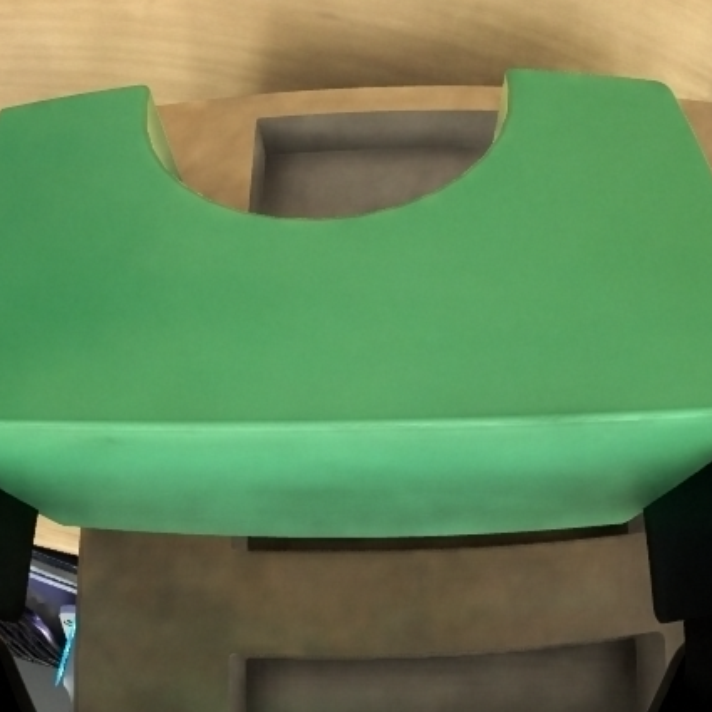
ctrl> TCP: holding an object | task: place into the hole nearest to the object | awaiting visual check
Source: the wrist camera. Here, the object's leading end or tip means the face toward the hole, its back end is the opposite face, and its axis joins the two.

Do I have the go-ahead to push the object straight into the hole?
No. Swing the object's back end 5 degrees toward the bottom of the picture, pivoting on its leading end. Move the object 17 mm to the right and 2 mm toward the top of the picture. Then slide it straight in.

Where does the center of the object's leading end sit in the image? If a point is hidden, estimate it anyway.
[340, 395]

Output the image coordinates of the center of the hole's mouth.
[446, 435]

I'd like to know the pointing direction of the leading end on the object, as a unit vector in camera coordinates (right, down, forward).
[0.06, 0.45, 0.89]

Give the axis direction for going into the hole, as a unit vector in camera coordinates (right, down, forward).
[0.07, 0.37, 0.93]

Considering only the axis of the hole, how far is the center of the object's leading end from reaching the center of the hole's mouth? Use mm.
30 mm

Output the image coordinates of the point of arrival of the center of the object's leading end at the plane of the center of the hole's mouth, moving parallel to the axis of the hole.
[350, 449]

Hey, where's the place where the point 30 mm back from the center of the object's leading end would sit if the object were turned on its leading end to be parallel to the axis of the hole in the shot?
[319, 284]
